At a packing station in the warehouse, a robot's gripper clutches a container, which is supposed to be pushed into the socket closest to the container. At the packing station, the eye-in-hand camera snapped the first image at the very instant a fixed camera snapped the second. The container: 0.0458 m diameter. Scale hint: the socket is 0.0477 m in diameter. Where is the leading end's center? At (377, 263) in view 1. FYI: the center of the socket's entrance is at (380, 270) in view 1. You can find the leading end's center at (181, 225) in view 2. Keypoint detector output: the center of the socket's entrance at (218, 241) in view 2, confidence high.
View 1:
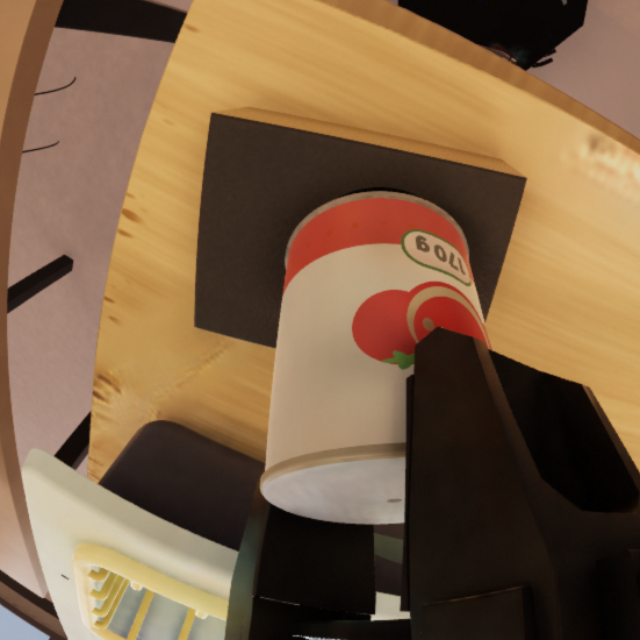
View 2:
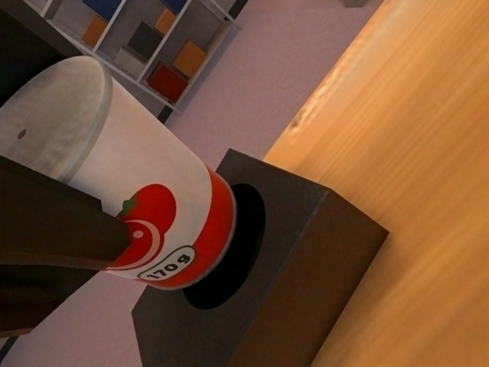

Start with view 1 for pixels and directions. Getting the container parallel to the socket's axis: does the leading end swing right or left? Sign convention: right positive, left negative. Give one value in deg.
7
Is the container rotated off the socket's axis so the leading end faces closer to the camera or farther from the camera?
Closer
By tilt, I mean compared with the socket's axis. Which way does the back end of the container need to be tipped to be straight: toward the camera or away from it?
The back end needs to be tipped toward the camera.
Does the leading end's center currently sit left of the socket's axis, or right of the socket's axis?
Left
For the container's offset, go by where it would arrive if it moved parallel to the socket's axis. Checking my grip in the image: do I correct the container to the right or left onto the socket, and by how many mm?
Right, 1 mm
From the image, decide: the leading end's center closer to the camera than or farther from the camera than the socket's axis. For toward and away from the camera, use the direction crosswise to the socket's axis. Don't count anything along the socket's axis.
Closer
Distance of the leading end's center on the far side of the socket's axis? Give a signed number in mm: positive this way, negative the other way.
-7
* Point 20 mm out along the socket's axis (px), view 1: (377, 302)
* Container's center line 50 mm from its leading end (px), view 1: (390, 456)
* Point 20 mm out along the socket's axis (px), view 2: (172, 220)
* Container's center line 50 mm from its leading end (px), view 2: (58, 155)
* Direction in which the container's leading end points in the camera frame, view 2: [0.42, 0.44, 0.79]
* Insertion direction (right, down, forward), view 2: [0.73, 0.44, 0.52]
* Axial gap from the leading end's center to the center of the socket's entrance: 13 mm
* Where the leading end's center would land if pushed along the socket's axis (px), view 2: (209, 237)
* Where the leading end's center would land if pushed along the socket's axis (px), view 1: (379, 246)
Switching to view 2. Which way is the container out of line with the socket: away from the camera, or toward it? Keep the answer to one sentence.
It is out of line away from the camera.
